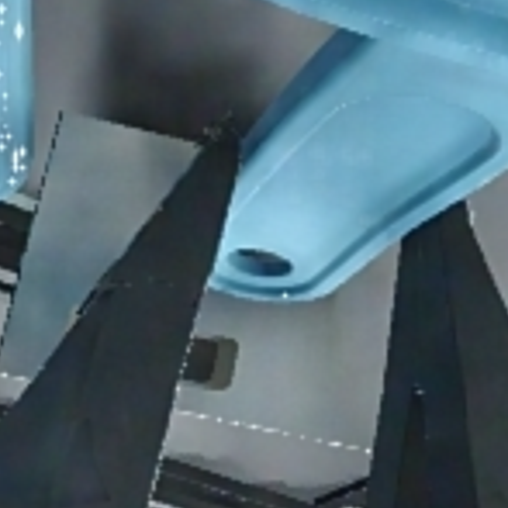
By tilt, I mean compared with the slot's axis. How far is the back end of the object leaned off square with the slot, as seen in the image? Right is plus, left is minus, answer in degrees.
12°

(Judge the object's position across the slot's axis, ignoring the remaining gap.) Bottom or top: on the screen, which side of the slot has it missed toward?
top

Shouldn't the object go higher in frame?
No

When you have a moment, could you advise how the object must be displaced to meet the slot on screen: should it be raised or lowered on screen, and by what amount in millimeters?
Lowered, 12.2 mm

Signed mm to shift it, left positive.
13.8 mm

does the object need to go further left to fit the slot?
yes

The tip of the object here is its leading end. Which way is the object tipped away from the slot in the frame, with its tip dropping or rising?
dropping

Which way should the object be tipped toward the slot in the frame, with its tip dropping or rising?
rising

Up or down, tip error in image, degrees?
Down 12°
